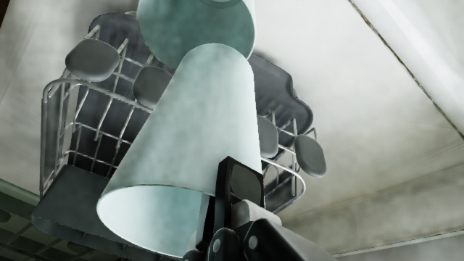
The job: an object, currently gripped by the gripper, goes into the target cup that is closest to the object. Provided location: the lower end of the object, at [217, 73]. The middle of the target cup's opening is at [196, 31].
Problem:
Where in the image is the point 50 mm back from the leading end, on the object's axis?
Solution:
[206, 120]
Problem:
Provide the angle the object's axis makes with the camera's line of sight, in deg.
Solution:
40°
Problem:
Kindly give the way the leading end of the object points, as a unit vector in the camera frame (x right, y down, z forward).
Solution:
[0.12, -0.75, 0.65]
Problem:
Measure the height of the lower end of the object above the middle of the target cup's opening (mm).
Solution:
10 mm
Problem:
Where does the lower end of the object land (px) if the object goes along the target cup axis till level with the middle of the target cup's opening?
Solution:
[219, 65]
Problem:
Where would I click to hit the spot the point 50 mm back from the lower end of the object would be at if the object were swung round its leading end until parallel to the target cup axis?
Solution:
[204, 119]
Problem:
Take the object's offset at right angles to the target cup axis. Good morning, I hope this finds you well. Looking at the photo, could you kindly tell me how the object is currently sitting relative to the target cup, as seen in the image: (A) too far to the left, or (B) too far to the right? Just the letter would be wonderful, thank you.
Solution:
B
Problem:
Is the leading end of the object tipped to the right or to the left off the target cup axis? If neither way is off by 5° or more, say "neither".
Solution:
neither
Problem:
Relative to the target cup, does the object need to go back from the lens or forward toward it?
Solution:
Forward toward the lens, 22 mm.
